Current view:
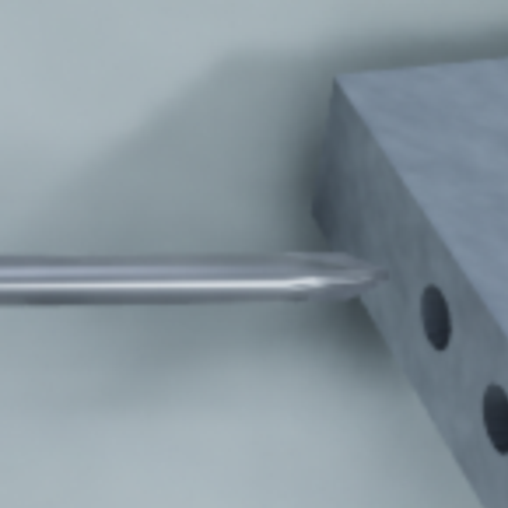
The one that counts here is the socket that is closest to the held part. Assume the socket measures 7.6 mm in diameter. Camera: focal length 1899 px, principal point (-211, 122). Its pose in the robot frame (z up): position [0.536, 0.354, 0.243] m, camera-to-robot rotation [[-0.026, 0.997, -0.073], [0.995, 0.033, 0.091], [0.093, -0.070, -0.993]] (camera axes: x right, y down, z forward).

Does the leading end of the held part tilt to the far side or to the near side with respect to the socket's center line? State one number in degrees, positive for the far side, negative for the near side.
4

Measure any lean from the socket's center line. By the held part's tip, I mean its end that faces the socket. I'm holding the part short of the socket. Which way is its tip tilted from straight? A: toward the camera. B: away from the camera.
B

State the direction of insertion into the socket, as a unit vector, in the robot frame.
[-0.13, 0.99, 0.00]

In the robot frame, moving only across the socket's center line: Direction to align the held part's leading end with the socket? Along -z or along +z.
-z

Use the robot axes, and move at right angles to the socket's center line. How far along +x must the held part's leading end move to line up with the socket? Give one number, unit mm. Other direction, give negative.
5

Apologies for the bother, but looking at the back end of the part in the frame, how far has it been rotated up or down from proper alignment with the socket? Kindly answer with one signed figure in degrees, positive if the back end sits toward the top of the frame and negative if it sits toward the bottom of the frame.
+5°

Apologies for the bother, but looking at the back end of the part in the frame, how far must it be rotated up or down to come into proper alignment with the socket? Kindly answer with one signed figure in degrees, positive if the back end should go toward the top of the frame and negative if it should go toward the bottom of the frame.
-5°

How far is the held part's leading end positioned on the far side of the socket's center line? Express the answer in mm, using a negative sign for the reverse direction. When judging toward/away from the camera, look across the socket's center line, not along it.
-2

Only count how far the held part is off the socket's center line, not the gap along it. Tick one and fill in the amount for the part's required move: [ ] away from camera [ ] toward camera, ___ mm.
Away from camera, 2 mm

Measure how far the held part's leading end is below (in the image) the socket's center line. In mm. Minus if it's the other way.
-5

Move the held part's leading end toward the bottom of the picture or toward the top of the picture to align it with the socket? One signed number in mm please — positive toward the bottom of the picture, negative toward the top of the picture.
5

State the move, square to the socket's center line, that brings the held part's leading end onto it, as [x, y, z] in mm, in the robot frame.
[5.3, 0.7, -1.9]

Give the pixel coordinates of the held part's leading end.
(386, 276)

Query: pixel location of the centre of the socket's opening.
(435, 317)

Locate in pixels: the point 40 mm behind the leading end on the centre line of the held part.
(41, 279)

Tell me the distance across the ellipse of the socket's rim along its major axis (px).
68 px

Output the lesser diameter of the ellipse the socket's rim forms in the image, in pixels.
28 px

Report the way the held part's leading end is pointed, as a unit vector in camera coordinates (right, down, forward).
[0.99, 0.00, 0.16]

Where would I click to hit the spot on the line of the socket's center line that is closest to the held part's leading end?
(385, 323)

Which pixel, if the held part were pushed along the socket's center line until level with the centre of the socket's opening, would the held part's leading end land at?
(437, 270)
